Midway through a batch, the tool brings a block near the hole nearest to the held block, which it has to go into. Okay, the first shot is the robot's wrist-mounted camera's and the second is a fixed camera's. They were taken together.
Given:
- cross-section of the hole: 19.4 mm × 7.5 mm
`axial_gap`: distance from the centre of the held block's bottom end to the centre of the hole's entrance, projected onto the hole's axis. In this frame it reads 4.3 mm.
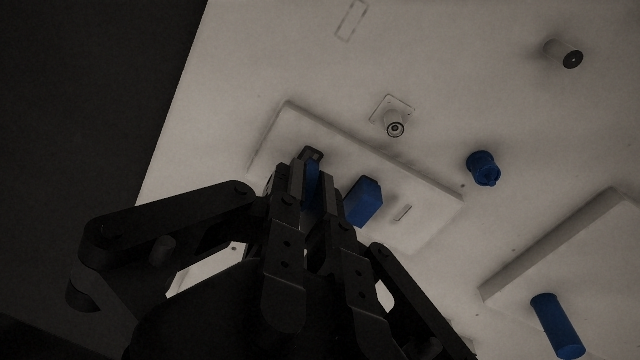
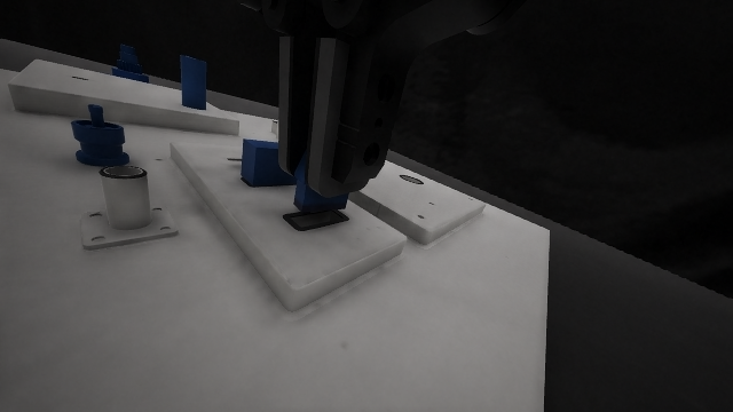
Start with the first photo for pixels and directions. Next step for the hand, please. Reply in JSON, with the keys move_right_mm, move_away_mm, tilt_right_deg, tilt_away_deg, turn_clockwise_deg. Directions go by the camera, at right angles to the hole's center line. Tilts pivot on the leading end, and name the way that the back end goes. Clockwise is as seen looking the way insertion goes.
{"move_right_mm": -0.2, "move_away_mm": -0.4, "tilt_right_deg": -1, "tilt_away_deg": -1, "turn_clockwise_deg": -8}
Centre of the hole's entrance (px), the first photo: x=304, y=165
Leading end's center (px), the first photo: x=304, y=170
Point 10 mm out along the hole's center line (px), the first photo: x=303, y=175
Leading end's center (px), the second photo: x=320, y=206
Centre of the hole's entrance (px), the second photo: x=318, y=217
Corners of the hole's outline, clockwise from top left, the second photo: x=288, y=216, x=331, y=209, x=344, y=218, x=301, y=227
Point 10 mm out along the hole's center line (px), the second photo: x=323, y=192
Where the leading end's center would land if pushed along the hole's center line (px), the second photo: x=318, y=216
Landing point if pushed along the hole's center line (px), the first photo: x=305, y=165
